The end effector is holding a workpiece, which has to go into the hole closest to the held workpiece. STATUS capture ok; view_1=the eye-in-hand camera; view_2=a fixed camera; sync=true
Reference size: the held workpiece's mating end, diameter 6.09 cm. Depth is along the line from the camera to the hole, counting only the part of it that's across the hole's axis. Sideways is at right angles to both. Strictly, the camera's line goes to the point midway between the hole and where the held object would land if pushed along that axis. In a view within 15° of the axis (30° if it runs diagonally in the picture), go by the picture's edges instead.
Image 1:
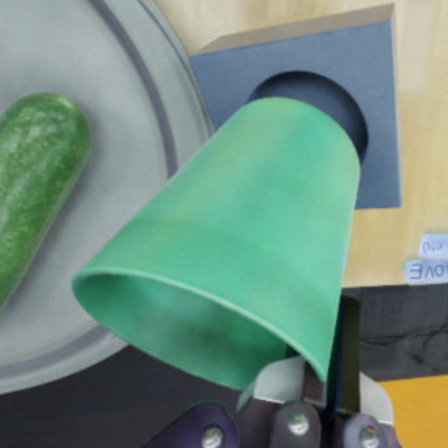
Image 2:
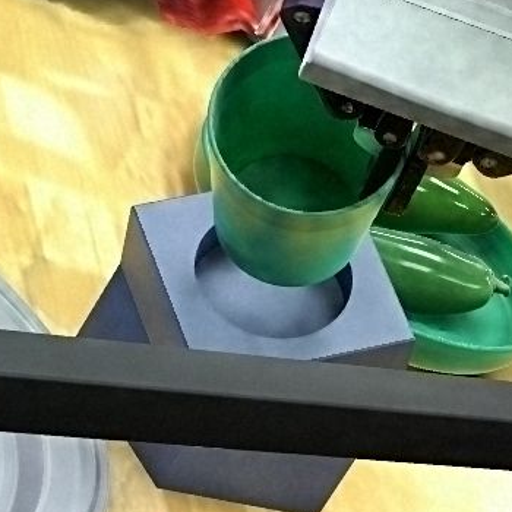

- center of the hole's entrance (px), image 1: [303, 139]
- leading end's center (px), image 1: [292, 159]
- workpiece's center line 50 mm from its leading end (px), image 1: [246, 253]
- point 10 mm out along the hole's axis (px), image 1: [298, 148]
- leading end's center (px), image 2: [288, 220]
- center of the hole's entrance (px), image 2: [273, 272]
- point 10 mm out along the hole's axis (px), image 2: [277, 257]
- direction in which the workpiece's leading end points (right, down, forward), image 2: [-0.08, 0.43, 0.90]
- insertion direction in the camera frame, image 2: [-0.14, 0.60, 0.79]
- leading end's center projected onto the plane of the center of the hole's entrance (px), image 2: [277, 262]
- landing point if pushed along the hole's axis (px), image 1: [307, 130]
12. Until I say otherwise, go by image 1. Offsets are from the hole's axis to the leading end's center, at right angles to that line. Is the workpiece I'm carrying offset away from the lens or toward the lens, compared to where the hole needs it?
It's offset toward the lens.
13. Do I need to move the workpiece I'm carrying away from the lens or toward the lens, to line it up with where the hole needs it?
I need to move it away from the lens.
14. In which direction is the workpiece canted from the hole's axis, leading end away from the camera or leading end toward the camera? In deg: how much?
toward, 12 degrees
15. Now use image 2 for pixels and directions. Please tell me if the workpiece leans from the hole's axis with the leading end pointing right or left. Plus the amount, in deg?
right, 1 degree
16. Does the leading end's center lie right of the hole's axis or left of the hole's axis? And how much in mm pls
right, 0.5 mm
